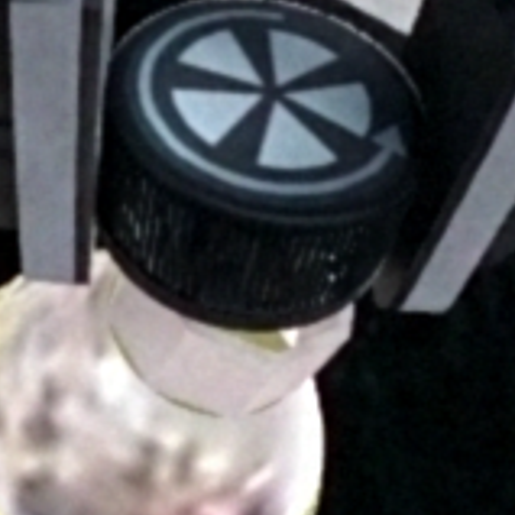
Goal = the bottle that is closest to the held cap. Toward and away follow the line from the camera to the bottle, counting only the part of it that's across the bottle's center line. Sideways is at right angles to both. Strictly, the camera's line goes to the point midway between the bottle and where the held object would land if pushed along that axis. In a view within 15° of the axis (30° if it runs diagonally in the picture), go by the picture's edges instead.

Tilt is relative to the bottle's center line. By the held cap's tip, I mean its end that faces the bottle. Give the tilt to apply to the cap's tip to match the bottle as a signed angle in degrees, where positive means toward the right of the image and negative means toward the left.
-11°

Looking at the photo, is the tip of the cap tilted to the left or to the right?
To the right.

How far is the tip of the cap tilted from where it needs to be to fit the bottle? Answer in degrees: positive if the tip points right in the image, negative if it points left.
+11°

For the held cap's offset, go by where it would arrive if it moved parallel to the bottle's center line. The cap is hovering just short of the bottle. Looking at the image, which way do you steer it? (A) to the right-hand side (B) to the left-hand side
A

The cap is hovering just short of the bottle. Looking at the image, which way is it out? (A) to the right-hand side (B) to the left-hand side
B

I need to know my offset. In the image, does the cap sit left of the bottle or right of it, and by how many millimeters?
Left of it, 4.2 mm

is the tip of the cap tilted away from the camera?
yes

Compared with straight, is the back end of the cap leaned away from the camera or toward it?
Toward the camera

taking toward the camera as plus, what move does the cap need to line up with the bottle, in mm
+1.9 mm

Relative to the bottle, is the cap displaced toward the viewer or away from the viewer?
Away from the viewer
